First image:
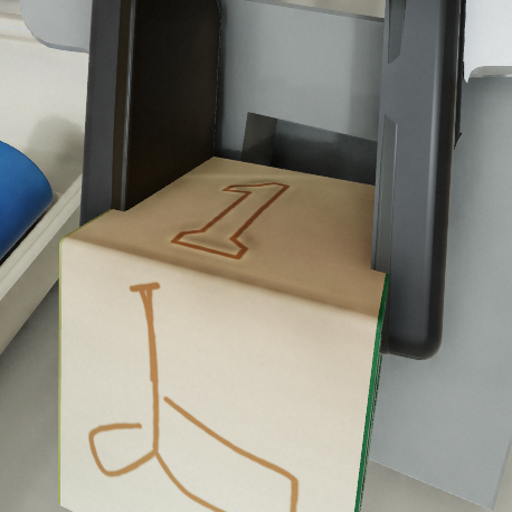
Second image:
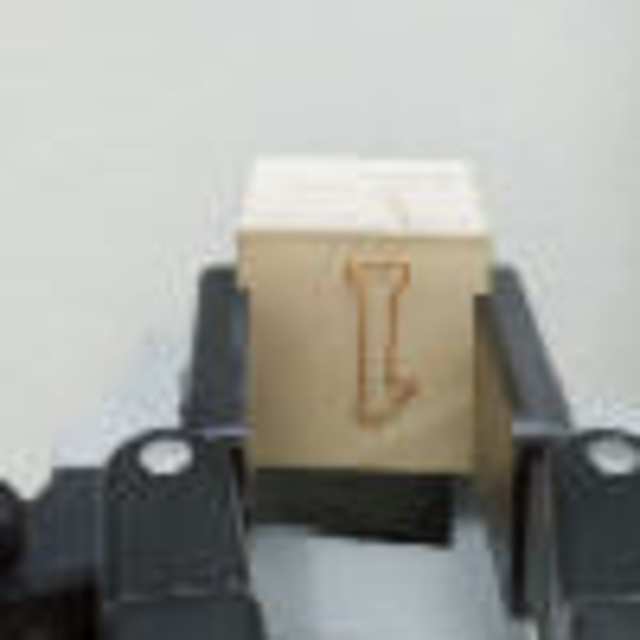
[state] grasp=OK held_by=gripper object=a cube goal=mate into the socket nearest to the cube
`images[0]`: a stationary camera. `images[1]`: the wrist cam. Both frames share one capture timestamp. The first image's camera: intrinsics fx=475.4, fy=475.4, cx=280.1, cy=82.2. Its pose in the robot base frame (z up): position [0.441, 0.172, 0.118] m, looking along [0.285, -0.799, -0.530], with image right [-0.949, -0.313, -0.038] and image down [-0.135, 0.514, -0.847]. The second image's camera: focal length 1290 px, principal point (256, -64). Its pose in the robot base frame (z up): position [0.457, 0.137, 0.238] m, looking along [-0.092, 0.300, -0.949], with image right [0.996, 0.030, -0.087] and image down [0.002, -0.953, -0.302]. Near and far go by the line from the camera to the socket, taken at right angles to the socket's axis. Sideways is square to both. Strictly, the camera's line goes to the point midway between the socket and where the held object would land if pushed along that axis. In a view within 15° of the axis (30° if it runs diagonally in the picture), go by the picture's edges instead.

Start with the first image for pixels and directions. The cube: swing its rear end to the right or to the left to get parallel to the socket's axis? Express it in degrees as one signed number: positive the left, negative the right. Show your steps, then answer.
Leading end at (288, 266)
20 mm back along its center line: (236, 356)
If it were straight, that would be at (236, 353)
The difference has a component of 1.3 px to the right
At about 9.44 px/mm, that's 1.3 / 9.44 = 0.1 mm
Its rear end leans asin(0.1 / 20) = 0° that way
Answer: 0

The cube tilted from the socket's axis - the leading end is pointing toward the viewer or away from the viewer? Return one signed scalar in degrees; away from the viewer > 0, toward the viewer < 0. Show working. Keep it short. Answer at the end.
Leading end at (288, 266)
20 mm back along its center line: (236, 356)
If it were straight, that would be at (236, 353)
The difference has a component of 2.1 px away from the viewer
At about 7.72 px/mm, that's 2.1 / 7.72 = 0.3 mm
Its rear end leans asin(0.3 / 20) = 1° that way, so its leading end points toward the viewer
Answer: -1

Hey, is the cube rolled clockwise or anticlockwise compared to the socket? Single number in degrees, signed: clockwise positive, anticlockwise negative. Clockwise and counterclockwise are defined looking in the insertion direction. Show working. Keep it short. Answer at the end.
Across its leading end, its midline runs from (198, 244) to (390, 290)
Matched to the socket, that would run from (198, 237) to (389, 298)
So it's rolled about 4° anticlockwise
Answer: -4

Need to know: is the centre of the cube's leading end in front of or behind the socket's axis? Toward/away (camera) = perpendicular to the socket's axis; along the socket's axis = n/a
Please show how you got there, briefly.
The first image: leading end at (288, 266), socket at (325, 228)
The second image: leading end at (361, 412), socket at (330, 467)
Let g be the gap along the axis, d the offset away from the first image's camera, and s the offset to the right in the first image
s ≈ -2.0 mm
In the first image it looks 7.4 mm out along the axis: 0.44 g + 0.9 d + 0.03 s = 7.4
In the second image it looks 6.8 mm out along the axis: 0.87 g + 0.45 d + 0.19 s = 6.8
Solving: g = 5.3 mm, d = 5.7 mm
Answer: Behind

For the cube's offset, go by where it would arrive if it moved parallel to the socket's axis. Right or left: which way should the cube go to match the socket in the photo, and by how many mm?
Right, 2.0 mm

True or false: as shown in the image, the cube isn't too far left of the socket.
False

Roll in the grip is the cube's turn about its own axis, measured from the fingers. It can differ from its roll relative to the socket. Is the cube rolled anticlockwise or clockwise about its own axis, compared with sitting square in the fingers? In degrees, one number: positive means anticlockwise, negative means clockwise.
-3
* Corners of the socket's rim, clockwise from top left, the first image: (247, 111), (449, 158), (405, 350), (221, 286)
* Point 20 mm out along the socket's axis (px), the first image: (288, 298)
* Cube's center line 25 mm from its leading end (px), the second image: (361, 226)
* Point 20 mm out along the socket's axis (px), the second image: (330, 318)
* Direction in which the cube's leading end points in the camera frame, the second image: [0.01, 0.99, 0.11]
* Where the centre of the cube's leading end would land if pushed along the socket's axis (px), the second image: (361, 450)
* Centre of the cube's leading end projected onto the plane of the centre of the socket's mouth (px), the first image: (298, 250)
